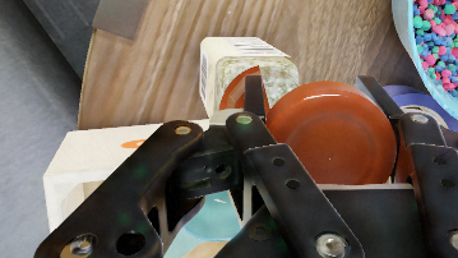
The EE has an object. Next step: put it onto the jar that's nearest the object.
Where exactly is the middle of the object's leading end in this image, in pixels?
[322, 141]

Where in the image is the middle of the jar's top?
[272, 117]

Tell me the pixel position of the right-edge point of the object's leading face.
[384, 140]

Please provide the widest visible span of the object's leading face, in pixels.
127 px

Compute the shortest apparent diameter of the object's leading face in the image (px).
115 px

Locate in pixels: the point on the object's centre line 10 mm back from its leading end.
[328, 154]

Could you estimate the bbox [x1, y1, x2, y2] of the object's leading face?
[259, 80, 384, 197]

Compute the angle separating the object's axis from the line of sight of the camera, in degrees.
27 degrees

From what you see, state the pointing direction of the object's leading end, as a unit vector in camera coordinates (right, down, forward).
[-0.04, -0.24, 0.97]

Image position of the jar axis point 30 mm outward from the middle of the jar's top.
[295, 144]

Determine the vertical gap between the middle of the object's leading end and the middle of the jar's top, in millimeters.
36.3 mm

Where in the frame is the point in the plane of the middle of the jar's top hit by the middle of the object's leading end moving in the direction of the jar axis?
[288, 109]

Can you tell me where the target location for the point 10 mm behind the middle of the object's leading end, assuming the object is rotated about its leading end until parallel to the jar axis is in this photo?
[334, 153]

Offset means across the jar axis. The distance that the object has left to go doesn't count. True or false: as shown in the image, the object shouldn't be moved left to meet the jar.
False

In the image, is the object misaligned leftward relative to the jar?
No

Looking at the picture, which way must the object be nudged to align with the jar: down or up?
Down

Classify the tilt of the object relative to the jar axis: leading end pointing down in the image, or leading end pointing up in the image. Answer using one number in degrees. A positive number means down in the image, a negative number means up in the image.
-1

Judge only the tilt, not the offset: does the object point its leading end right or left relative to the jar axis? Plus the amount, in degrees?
Right, 12 degrees

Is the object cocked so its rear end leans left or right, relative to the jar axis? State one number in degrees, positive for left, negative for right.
12
